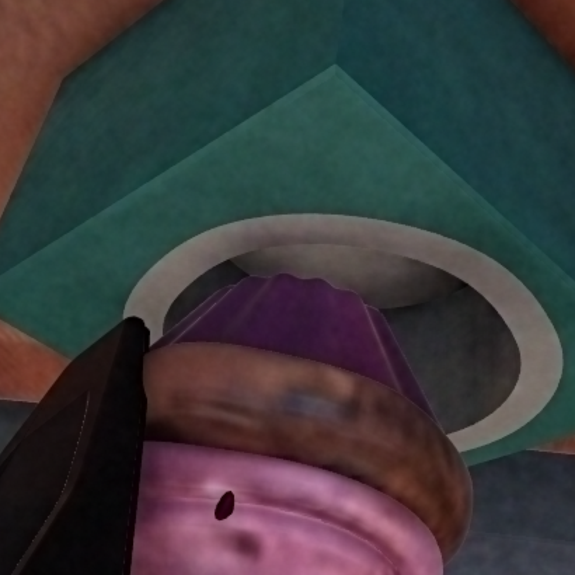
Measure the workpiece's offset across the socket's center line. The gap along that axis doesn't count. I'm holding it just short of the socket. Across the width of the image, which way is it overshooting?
To the left.
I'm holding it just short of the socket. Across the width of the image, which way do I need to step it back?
To the right.
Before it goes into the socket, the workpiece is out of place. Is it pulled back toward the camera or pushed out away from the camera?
Pulled back
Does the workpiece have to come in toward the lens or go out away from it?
out
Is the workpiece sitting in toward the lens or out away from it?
in
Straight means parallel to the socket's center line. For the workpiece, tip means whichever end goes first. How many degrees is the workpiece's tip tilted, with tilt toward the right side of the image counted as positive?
2.9°
